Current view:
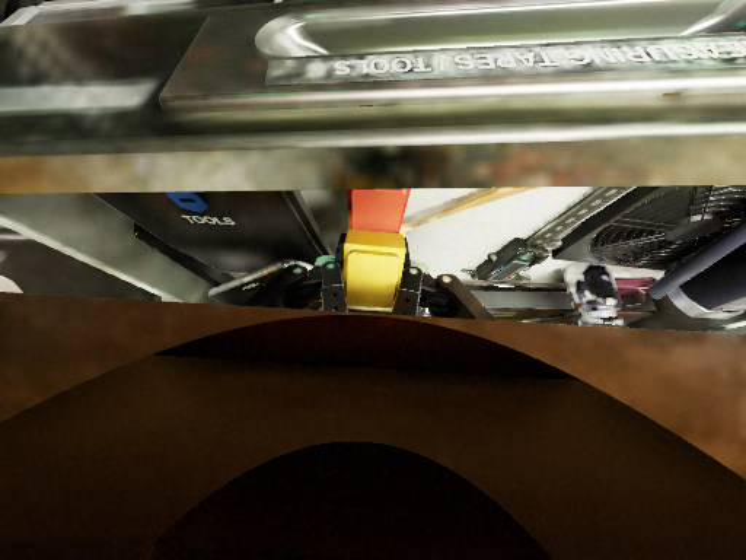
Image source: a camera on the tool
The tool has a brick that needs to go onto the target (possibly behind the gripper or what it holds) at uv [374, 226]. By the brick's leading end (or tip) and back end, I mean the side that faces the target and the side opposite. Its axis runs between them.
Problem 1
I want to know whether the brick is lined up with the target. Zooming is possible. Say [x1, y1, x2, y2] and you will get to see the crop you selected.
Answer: [280, 170, 470, 360]
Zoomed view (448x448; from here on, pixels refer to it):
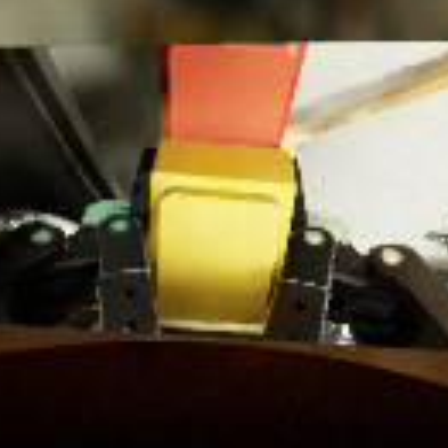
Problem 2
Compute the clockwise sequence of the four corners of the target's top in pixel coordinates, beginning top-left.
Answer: (165, 38), (300, 51), (263, 196), (168, 187)
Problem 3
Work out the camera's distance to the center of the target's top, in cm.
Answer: 15.8 cm
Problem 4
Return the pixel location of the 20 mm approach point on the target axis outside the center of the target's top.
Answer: (217, 203)
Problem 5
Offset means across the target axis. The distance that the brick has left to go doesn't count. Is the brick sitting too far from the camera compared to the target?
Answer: Yes
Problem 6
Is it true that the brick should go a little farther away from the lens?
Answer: No
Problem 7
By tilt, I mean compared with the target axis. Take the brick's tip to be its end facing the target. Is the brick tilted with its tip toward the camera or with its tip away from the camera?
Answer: It's tilted 32° with its tip away from the camera.
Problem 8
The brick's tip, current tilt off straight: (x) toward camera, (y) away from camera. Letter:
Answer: y
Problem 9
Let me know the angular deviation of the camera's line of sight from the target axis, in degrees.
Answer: 54 degrees
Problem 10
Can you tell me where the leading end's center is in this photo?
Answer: (214, 253)
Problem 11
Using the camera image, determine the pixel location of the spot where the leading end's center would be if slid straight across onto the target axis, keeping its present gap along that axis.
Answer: (217, 203)
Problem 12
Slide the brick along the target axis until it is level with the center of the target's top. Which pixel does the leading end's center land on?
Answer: (219, 188)
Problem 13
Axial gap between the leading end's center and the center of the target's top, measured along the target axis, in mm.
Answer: 20.1 mm
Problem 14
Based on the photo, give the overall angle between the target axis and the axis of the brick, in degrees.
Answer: 32 degrees
